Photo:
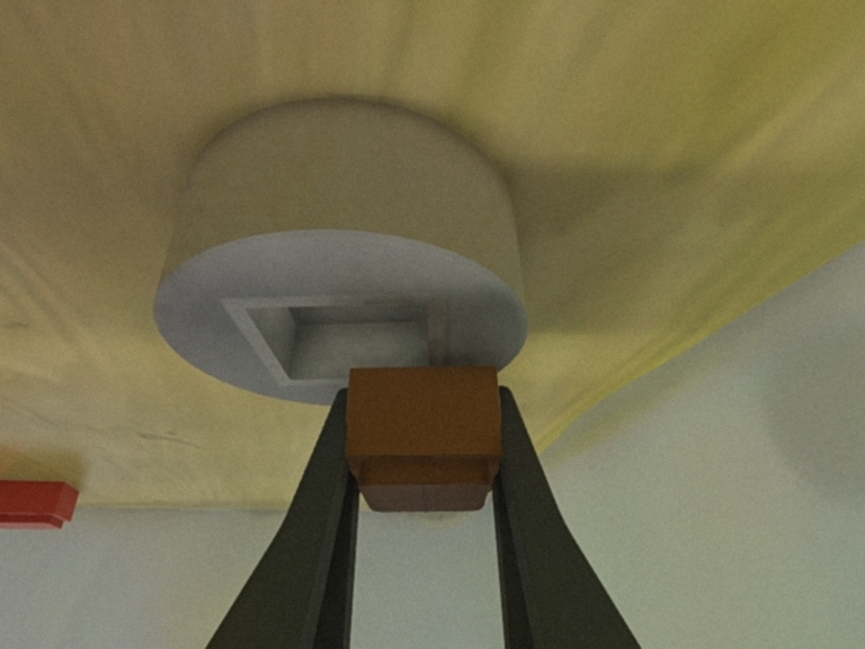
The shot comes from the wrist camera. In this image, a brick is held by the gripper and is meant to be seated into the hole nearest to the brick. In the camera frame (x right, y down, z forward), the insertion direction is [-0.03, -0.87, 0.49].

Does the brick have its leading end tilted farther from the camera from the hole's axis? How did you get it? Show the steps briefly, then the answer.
Leading end at [425, 396]
20 mm back along its center line: [425, 480]
If it were straight, that would be at [427, 480]
The difference has a component of 0.7 px closer to the camera
At about 1.05 px/mm, that's 0.7 / 1.05 = 0.7 mm
Its rear end leans asin(0.7 / 20) = 2° that way, so its leading end points farther from the camera
Final answer: yes

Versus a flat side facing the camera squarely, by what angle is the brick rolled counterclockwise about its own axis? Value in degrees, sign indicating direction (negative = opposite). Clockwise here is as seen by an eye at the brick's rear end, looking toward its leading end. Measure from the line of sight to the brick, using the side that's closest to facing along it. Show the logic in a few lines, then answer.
Across its leading end, its midline runs from [359, 397] to [491, 395]
Square to the camera, that would run from [359, 396] to [490, 396]
So it's rolled about 2° counterclockwise
Final answer: 2

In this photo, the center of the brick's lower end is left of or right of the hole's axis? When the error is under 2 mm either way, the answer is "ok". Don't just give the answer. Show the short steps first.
Leading end at [425, 396], hole at [349, 346]
Gap along the axis ≈ 2.7 mm
Pushed straight in, it lands at [424, 385]
Its miss has a component of 75.4 px right
Scale that way ≈ 4.45 px/mm
Offset = 75.4 / 4.45 = 16.9 mm
Final answer: right

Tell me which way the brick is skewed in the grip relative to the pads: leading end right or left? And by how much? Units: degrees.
0°

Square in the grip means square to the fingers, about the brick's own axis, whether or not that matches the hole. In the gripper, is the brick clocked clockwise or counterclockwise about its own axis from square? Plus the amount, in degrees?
counterclockwise, 1°

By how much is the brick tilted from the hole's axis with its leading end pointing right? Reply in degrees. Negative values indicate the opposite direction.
1

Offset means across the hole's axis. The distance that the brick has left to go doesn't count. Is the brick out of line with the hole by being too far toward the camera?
No

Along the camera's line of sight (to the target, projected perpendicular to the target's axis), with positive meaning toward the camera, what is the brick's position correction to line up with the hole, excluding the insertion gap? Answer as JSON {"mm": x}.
{"mm": 20.9}
